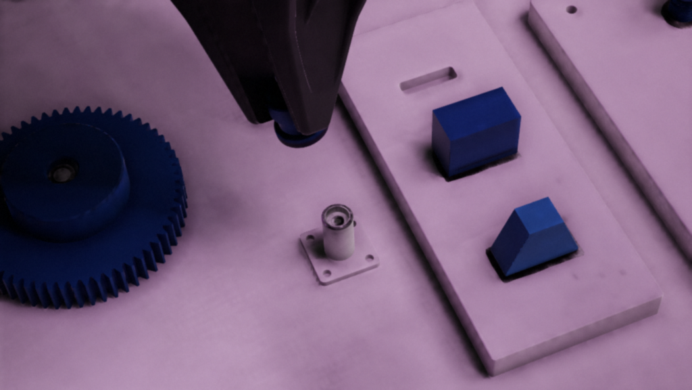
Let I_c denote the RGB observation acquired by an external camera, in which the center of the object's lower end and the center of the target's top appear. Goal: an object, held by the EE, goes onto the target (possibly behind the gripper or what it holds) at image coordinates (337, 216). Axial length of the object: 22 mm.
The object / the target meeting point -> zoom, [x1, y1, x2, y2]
[160, 100, 380, 320]
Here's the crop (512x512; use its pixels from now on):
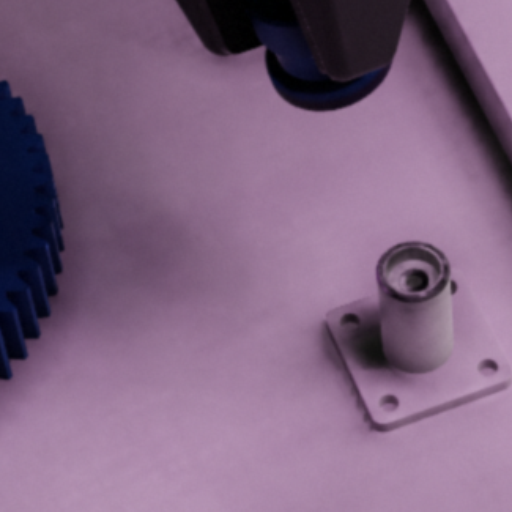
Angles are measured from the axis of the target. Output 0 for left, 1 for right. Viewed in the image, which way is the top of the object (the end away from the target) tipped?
0
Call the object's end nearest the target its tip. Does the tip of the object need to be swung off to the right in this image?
No.
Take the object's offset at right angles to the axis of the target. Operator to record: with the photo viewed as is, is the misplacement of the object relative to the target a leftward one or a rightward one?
Leftward
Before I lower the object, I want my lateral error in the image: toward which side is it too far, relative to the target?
The left.
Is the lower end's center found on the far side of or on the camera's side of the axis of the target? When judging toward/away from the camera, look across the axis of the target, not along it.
Far side
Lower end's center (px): (333, 63)
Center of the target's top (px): (413, 269)
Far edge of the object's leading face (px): (329, 14)
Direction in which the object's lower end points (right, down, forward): [0.22, 0.57, 0.79]
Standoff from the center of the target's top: 0.0277 m
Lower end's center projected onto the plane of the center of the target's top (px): (347, 216)
